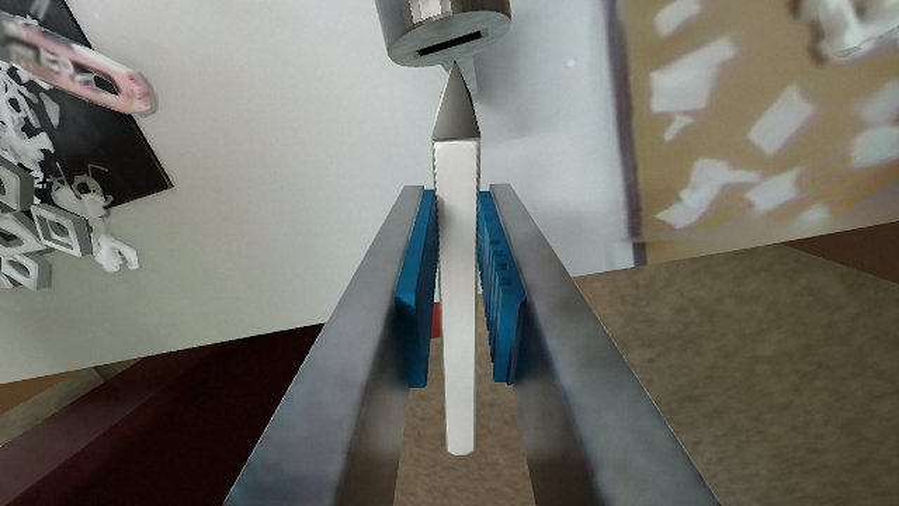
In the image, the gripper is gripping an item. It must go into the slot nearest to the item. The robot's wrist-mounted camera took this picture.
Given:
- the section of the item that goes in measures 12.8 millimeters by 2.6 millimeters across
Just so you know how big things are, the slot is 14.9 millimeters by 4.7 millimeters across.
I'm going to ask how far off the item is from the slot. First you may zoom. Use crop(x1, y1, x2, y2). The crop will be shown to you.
crop(340, 0, 600, 260)
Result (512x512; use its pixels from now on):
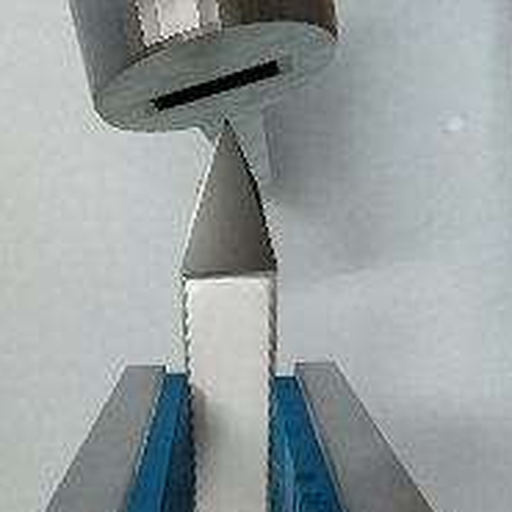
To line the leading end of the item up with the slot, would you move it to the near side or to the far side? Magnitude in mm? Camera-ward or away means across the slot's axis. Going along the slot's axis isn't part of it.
Far side, 0.1 mm
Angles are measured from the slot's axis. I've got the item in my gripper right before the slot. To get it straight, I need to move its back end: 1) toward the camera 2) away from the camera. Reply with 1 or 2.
1
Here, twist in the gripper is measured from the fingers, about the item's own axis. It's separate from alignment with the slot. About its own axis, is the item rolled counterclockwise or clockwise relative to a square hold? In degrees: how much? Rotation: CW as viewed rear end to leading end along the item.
Clockwise, 1°
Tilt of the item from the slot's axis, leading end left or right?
Right
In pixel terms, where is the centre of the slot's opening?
[214, 87]
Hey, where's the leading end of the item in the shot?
[226, 116]
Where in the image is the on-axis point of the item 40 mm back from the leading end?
[231, 440]
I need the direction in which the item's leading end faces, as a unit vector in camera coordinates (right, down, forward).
[-0.03, -0.92, -0.40]
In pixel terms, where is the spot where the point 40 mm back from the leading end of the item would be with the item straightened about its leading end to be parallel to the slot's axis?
[283, 439]
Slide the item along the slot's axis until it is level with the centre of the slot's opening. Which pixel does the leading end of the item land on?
[221, 85]
